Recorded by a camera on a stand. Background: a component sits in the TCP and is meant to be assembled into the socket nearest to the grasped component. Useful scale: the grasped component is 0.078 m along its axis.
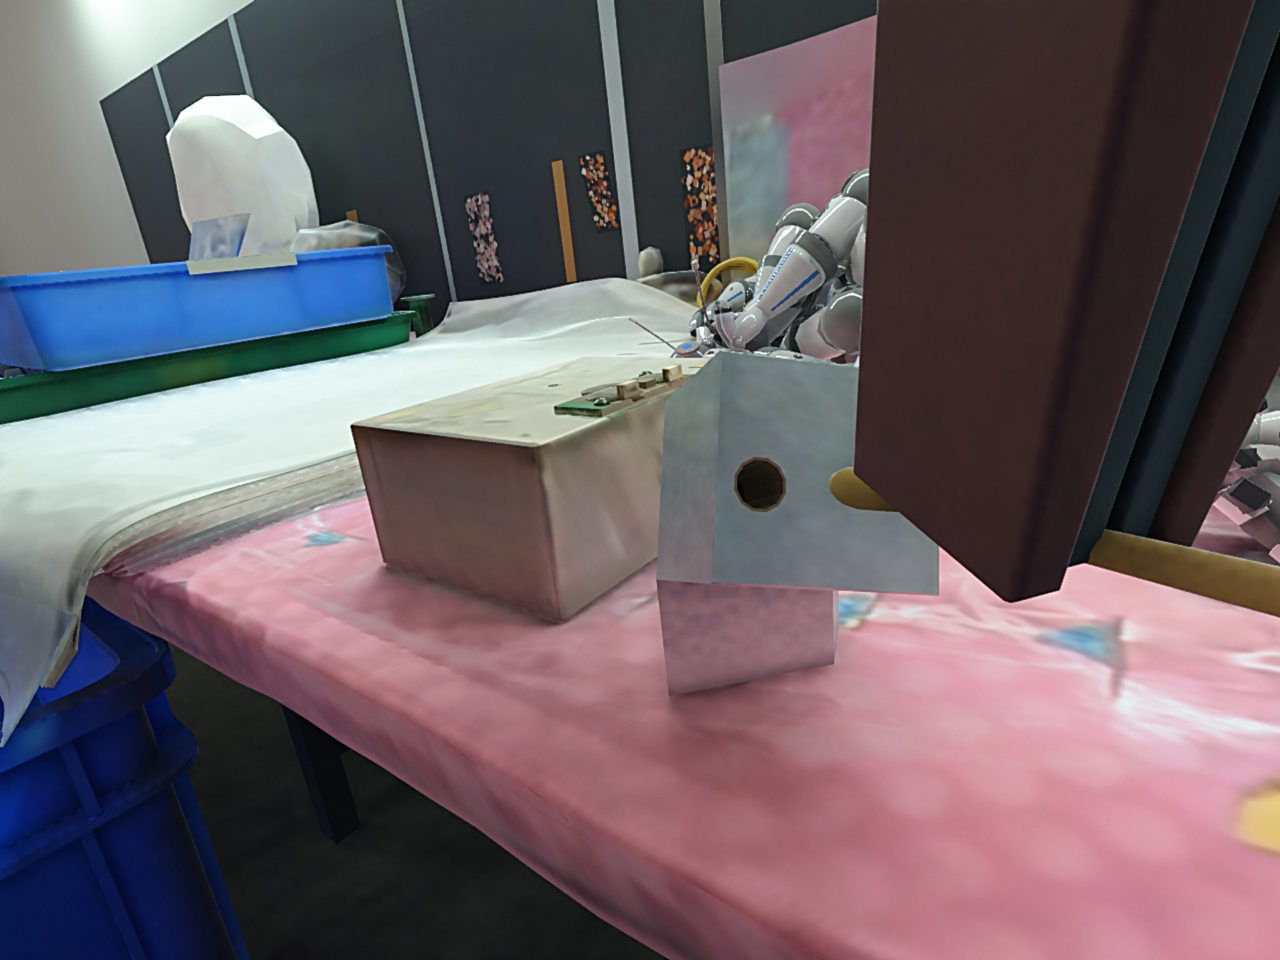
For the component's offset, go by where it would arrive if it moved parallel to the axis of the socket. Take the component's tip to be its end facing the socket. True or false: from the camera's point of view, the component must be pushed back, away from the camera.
True
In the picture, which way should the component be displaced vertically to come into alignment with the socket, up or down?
Up
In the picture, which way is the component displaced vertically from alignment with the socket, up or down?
Down
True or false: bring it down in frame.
False
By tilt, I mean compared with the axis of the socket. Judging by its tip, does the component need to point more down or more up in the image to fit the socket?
down
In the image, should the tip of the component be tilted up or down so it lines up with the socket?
down
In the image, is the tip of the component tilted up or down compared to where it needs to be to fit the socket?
up
